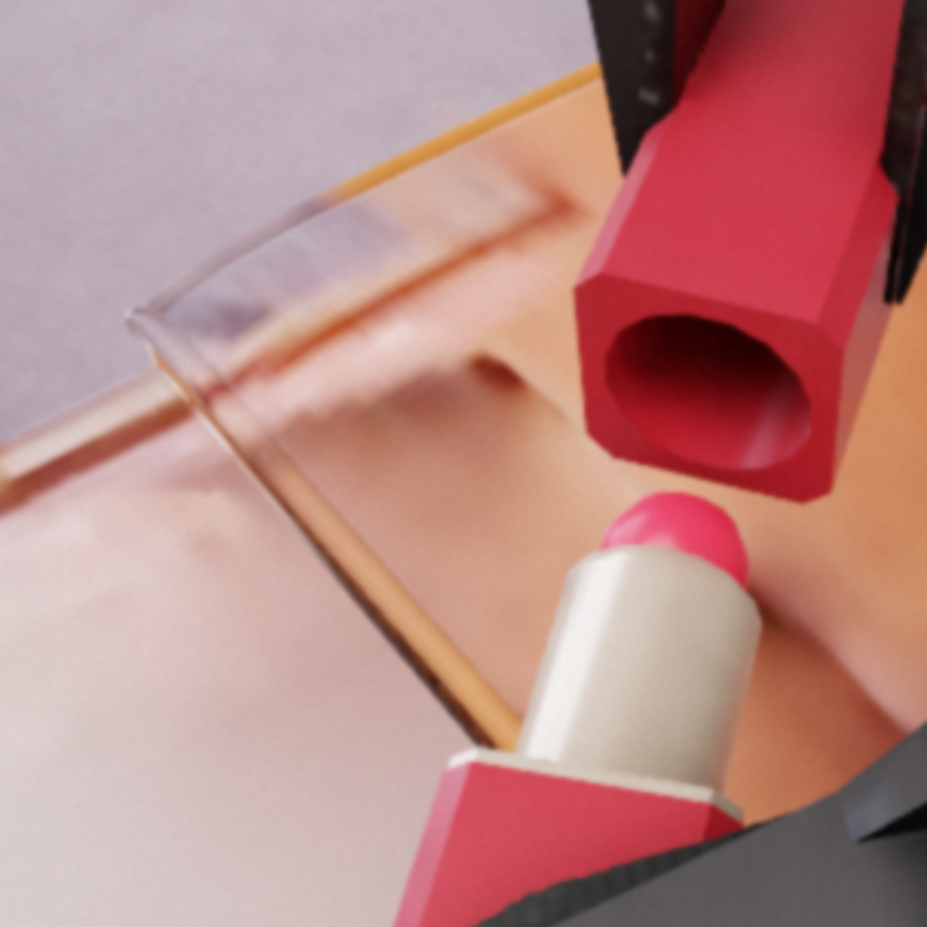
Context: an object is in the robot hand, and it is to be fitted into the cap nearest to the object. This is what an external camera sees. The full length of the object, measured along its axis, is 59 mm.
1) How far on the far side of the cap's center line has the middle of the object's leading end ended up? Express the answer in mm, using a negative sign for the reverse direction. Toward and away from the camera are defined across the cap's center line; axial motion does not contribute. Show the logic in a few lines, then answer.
Leading end at (688,512), cap at (707,395)
Gap along the axis ≈ 4.3 mm
Pushed straight in, it lands at (703,472)
Its miss has a component of 72.7 px farther from the camera
Scale that way ≈ 7.95 px/mm
Offset = 72.7 / 7.95 = 9.1 mm
Answer: 9.1
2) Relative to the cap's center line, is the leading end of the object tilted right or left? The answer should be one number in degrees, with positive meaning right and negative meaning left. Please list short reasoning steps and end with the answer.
Leading end at (688,512)
30 mm back along its center line: (601,841)
If it were straight, that would be at (564,830)
The difference has a component of 38.5 px right
At about 14.08 px/mm, that's 38.5 / 14.08 = 2.7 mm
Its back end leans asin(2.7 / 30) = 5° that way, so its leading end points left
Answer: -5
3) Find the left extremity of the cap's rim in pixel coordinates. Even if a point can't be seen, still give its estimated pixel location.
(605,352)
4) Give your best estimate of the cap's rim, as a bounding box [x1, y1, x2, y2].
[605, 313, 812, 469]
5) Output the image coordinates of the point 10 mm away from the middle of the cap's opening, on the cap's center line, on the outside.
(668,493)
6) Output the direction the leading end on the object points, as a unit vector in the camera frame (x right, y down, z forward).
[0.17, -0.85, 0.50]
